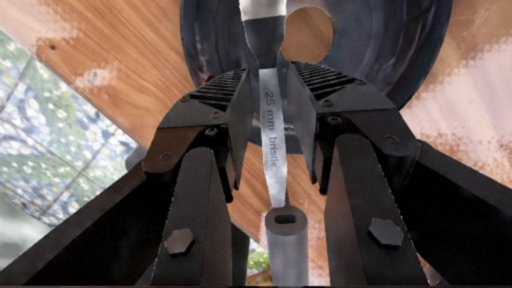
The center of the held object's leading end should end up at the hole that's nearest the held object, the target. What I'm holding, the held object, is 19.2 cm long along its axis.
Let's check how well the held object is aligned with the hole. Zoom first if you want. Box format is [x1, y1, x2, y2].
[210, 120, 330, 240]
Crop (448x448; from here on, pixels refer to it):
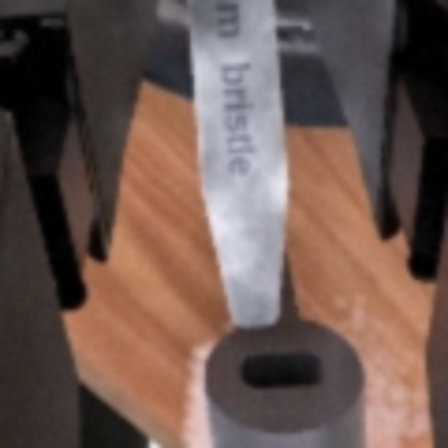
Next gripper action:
Move the held object 0.0043 m right and 0.0071 m to the near side. Then push it straight in.
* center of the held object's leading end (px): (254, 315)
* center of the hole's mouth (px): (282, 370)
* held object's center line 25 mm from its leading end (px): (246, 208)
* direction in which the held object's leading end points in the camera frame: [0.11, 0.90, 0.43]
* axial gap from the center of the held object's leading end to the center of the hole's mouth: 0.0073 m
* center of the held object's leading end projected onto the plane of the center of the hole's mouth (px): (257, 344)
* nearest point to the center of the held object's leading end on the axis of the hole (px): (279, 339)
